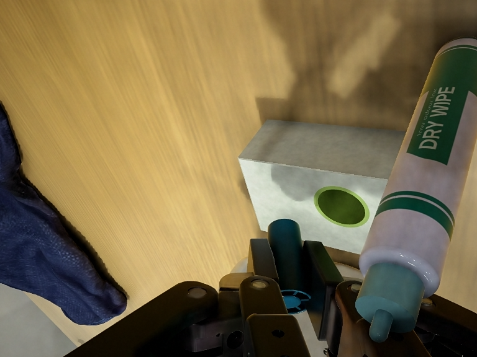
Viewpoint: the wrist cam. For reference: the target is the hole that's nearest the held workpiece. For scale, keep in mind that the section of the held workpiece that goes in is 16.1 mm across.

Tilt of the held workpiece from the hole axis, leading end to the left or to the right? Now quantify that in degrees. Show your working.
Leading end at [283, 228]
30 mm back along its center line: [287, 290]
If it were straight, that would be at [251, 283]
The difference has a component of 34.6 px to the right
At about 2.65 px/mm, that's 34.6 / 2.65 = 13.1 mm
Its rear end leans asin(13.1 / 30) = 26° that way, so its leading end points to the left
=> left, 26°
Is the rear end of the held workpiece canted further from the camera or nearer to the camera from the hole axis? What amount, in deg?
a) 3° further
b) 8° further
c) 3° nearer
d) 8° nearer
d
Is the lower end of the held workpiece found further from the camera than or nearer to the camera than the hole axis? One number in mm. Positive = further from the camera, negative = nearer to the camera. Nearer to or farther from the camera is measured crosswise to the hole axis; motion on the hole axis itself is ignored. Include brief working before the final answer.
Leading end at [283, 228], hole at [340, 207]
Gap along the axis ≈ 17.1 mm
Pushed straight in, it lands at [299, 201]
Its miss has a component of 13.7 px further from the camera
Scale that way ≈ 1.43 px/mm
Offset = 13.7 / 1.43 = 9.6 mm
=> 9.6
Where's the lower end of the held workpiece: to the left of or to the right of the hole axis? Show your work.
Leading end at [283, 228], hole at [340, 207]
Gap along the axis ≈ 17.1 mm
Pushed straight in, it lands at [299, 201]
Its miss has a component of 39.7 px to the left
Scale that way ≈ 2.3 px/mm
Offset = 39.7 / 2.3 = 17.3 mm
=> left
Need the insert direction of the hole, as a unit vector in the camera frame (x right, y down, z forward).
[0.48, -0.65, 0.59]
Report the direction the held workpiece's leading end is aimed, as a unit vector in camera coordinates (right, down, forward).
[0.03, -0.70, 0.72]
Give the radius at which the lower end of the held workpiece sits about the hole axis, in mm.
19.8 mm
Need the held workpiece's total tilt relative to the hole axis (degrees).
27°
